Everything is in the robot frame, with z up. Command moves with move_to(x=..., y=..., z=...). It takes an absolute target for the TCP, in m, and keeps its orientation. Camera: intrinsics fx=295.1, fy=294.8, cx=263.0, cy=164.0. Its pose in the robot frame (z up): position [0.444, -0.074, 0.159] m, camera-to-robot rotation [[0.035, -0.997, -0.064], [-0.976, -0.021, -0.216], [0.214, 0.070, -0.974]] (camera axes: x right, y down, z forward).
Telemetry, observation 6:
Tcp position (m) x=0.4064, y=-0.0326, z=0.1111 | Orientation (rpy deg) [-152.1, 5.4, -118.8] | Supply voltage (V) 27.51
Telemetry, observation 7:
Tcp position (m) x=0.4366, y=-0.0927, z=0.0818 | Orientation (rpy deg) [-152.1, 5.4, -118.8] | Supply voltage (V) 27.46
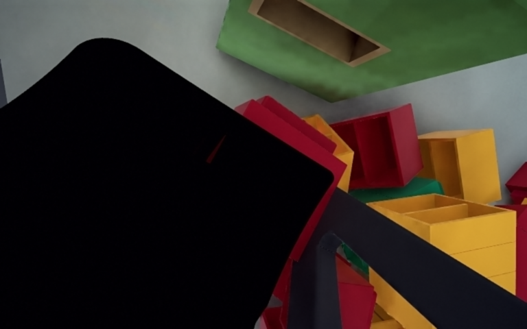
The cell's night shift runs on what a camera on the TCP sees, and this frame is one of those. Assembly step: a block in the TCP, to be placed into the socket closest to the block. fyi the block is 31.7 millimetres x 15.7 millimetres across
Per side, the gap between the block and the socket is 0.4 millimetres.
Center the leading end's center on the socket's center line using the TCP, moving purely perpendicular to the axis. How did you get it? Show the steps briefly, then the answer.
Now at x=0.4366, y=-0.0927, z=0.0818
Move by x=0.0015, y=0.0041, z=-0.0008
x: 0.4366 + 0.0015 = 0.4381
y: -0.0927 + 0.0041 = -0.0886
z: 0.0818 - 0.0008 = 0.0810
=> move_to(x=0.4381, y=-0.0886, z=0.0810)
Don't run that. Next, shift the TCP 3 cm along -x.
move_to(x=0.4066, y=-0.0927, z=0.0818)
